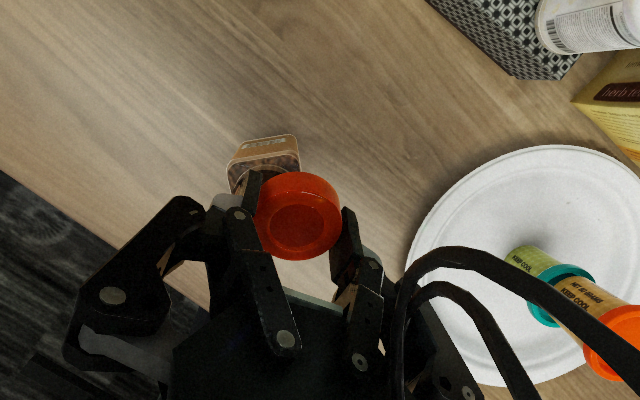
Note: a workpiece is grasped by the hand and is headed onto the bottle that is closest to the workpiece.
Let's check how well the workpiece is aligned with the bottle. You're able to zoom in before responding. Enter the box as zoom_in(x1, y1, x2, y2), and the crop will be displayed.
zoom_in(160, 50, 400, 290)
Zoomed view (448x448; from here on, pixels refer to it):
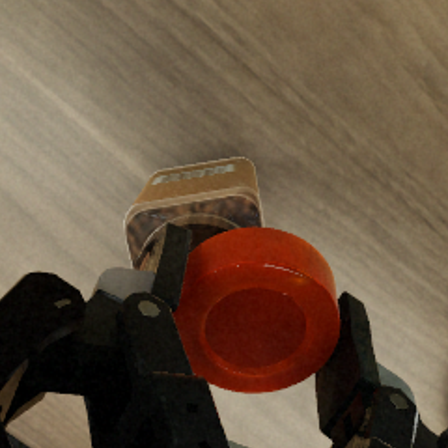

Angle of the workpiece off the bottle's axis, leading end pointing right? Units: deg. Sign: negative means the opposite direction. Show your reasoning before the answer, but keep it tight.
Leading end at [254, 295]
10 mm back along its center line: [255, 318]
If it were straight, that would be at [255, 307]
The difference has a component of 0.6 px right
At about 3.83 px/mm, that's 0.6 / 3.83 = 0.2 mm
Its back end leans asin(0.2 / 10) = 1° that way, so its leading end points left
=> -1

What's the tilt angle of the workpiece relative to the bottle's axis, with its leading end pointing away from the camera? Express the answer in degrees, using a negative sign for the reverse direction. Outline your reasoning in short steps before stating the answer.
Leading end at [254, 295]
10 mm back along its center line: [255, 318]
If it were straight, that would be at [255, 307]
The difference has a component of 11.0 px farther from the camera
At about 3.61 px/mm, that's 11.0 / 3.61 = 3.0 mm
Its back end leans asin(3.0 / 10) = 17° that way, so its leading end points closer to the camera
=> -17

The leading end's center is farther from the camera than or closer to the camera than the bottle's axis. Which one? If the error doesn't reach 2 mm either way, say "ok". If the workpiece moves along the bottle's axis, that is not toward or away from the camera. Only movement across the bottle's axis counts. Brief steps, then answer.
Leading end at [254, 295], bottle at [198, 287]
Gap along the axis ≈ 9.0 mm
Pushed straight on, it lands at [254, 285]
Its miss has a component of 4.2 px closer to the camera
Scale that way ≈ 3.36 px/mm
Offset = 4.2 / 3.36 = 1.2 mm
=> ok

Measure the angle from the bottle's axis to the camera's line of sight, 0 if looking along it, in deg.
18

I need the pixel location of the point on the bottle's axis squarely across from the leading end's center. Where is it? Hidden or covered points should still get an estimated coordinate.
[196, 297]
